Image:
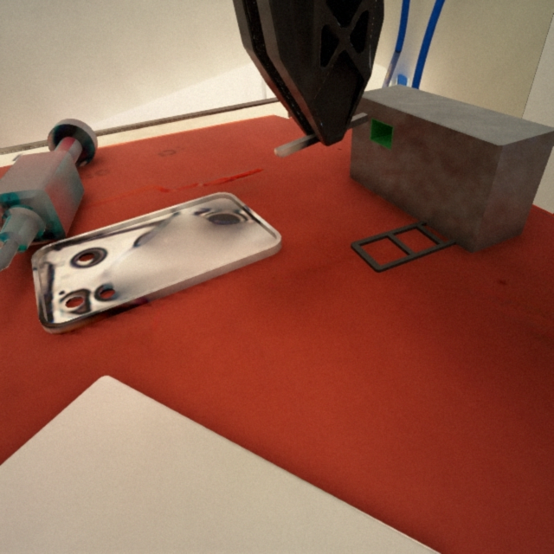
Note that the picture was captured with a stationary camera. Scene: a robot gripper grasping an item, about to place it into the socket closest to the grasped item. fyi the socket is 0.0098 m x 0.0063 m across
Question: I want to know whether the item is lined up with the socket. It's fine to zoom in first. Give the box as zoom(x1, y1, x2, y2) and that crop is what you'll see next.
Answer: zoom(250, 30, 430, 210)
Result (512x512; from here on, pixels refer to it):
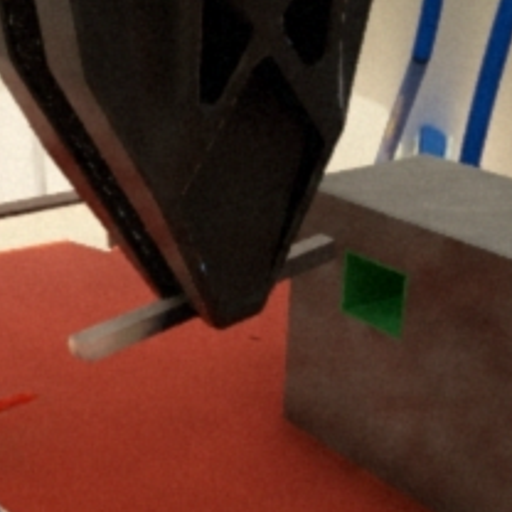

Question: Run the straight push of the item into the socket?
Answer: Not yet. Tilt the item's rear end 8.4 degrees toward the top of the picture and 4.2 degrees nearer to the camera, pivoting on its leading end. Twist it 12.9 degrees clockwise, as seen from its rear end. Shift the item 5.9 mm toward the bottom of the picture and 2.0 mm nearer to the camera. Then slide it straight in.

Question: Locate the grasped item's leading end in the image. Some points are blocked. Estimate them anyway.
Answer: (334, 243)

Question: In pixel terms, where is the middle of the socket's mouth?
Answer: (372, 293)

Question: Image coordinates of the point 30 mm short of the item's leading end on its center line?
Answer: (85, 345)

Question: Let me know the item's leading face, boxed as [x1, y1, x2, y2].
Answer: [320, 233, 347, 252]

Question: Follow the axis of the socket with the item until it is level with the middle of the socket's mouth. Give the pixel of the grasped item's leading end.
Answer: (353, 238)

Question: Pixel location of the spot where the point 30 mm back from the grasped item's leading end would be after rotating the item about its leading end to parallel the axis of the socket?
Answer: (80, 299)

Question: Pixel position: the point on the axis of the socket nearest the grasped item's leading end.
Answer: (353, 298)
